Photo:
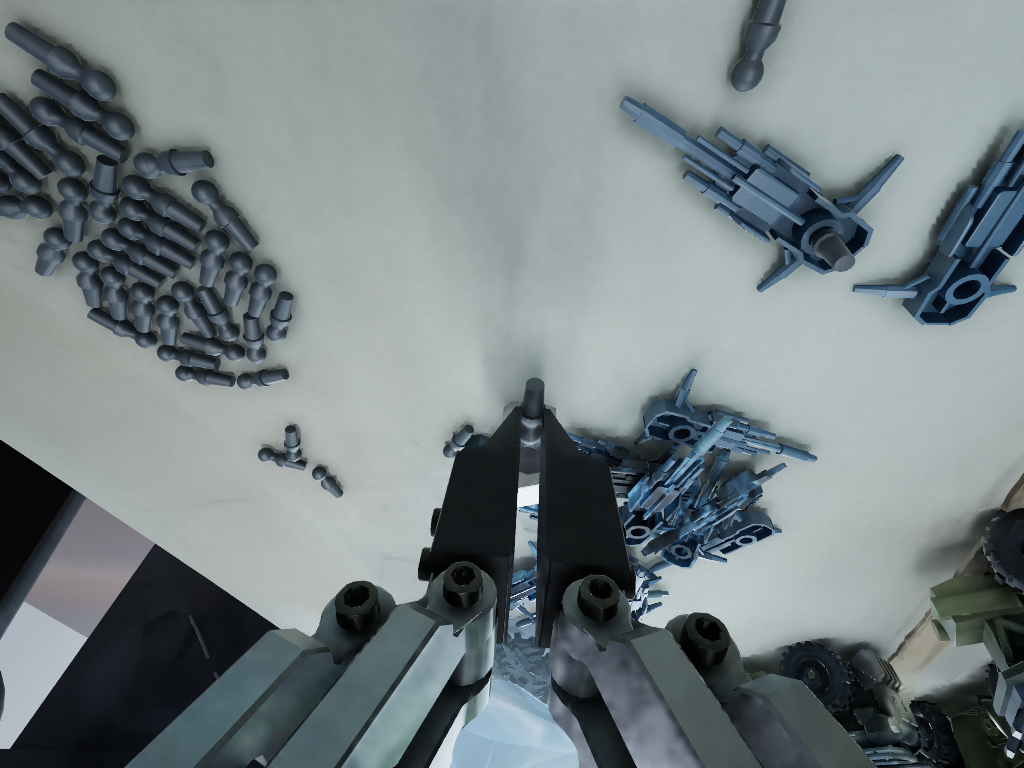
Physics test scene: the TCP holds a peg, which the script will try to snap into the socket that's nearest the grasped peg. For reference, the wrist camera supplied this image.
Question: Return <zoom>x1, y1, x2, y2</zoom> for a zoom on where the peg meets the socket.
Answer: <zoom>430, 360, 590, 520</zoom>
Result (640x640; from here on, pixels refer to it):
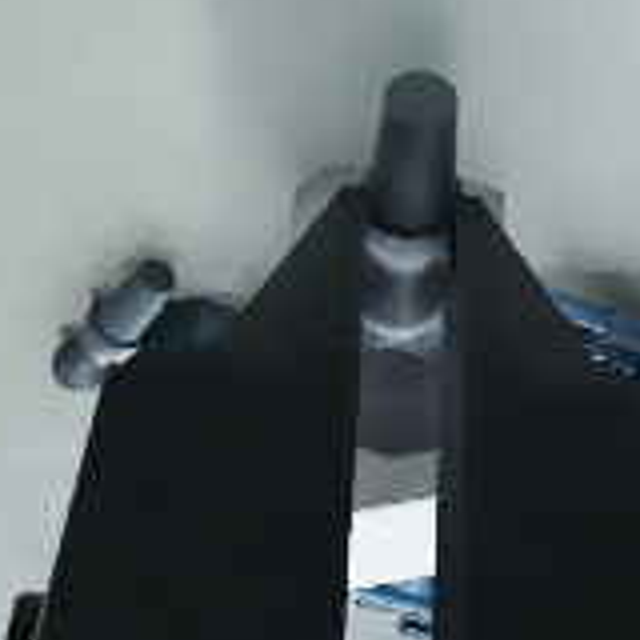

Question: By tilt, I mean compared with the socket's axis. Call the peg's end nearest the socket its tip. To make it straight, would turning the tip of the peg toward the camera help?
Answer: No

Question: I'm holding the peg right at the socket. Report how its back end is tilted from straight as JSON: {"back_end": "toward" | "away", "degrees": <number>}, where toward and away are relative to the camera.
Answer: {"back_end": "away", "degrees": 18}

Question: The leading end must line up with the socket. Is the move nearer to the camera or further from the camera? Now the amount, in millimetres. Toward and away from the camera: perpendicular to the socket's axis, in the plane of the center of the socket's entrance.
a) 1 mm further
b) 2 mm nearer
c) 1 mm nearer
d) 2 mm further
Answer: c

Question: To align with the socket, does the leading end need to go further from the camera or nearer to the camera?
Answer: Nearer

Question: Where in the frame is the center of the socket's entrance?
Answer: (396, 375)

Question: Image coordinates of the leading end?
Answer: (397, 315)

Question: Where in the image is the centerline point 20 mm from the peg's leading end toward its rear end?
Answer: (418, 130)

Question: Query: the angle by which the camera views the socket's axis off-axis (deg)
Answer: 16 degrees

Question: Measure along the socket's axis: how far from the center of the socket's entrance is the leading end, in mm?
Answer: 12 mm

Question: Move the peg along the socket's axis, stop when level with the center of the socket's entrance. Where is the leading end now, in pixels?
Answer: (390, 364)

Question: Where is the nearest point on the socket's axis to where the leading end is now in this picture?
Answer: (403, 326)
